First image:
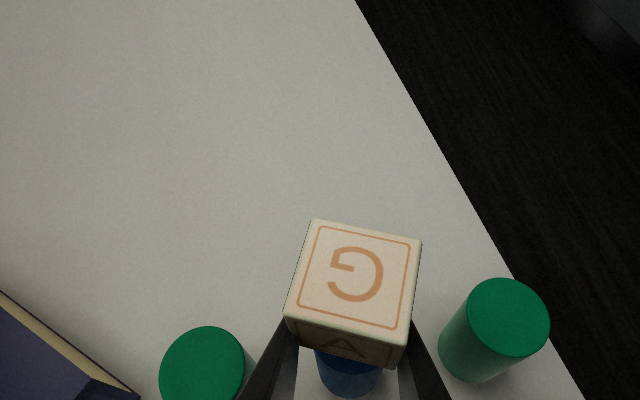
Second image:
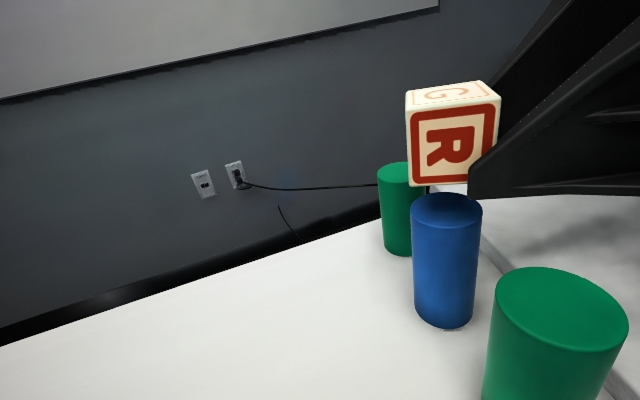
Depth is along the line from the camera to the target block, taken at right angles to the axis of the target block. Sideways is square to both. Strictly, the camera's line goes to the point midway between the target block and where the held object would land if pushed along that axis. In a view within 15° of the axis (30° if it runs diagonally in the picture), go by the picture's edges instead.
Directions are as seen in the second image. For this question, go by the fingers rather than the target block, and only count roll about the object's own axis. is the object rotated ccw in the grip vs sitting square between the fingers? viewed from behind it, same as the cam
no
